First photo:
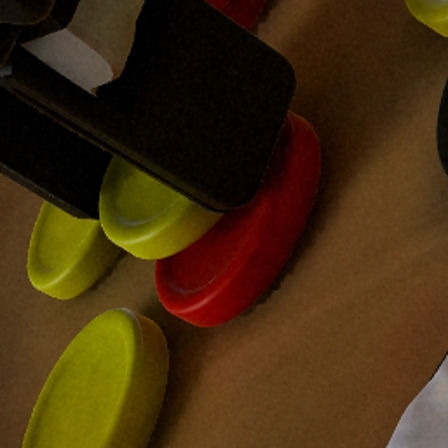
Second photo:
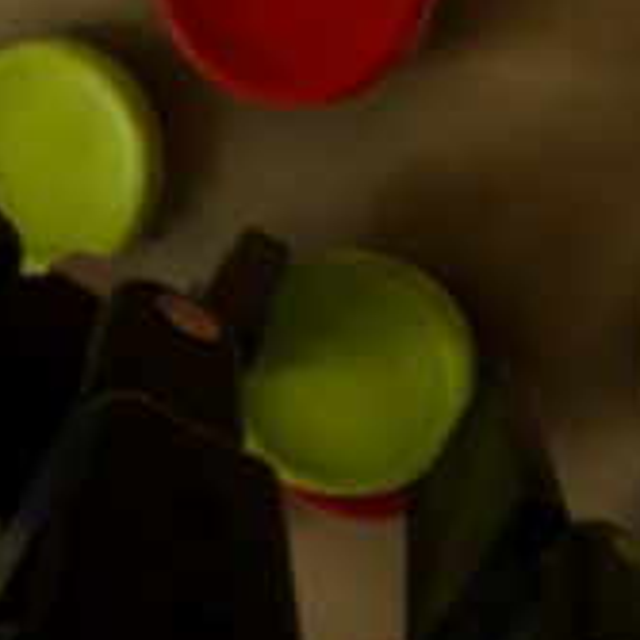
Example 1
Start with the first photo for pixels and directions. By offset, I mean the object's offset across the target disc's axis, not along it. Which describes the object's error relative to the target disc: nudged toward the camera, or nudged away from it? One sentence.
It's nudged away from the camera.
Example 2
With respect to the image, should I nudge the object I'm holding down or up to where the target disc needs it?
down
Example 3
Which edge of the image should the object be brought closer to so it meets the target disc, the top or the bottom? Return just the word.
bottom
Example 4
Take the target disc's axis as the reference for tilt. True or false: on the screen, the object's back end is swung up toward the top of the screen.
True
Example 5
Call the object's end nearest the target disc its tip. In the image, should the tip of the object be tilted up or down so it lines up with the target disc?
up
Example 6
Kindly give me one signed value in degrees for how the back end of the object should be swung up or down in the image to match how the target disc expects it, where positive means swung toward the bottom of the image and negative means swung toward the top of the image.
+4°
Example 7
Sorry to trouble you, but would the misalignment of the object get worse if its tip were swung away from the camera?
Yes
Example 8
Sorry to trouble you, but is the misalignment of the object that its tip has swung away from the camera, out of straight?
Yes
